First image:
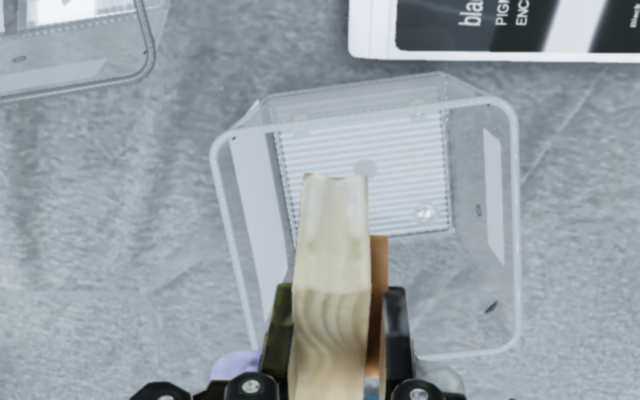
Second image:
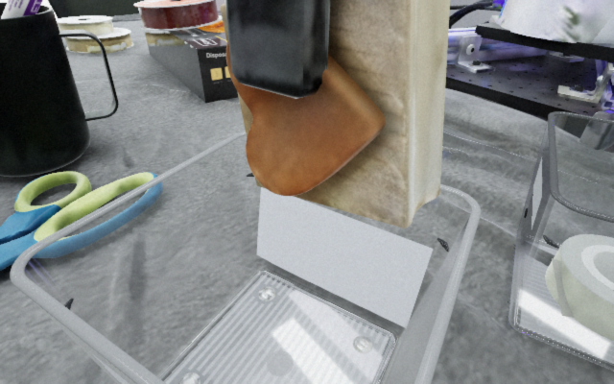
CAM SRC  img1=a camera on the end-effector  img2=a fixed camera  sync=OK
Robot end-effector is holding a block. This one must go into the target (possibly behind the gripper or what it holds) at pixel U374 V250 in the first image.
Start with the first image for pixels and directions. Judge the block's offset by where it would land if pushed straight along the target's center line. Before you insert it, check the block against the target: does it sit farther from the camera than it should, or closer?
Closer
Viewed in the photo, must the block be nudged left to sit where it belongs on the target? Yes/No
No
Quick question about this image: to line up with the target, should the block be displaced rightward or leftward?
It should be displaced rightward.
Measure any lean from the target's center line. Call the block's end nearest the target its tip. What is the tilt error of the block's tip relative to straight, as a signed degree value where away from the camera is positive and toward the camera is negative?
-11.8°
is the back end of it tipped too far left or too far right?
left
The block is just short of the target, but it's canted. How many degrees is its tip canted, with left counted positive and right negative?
-2.6°
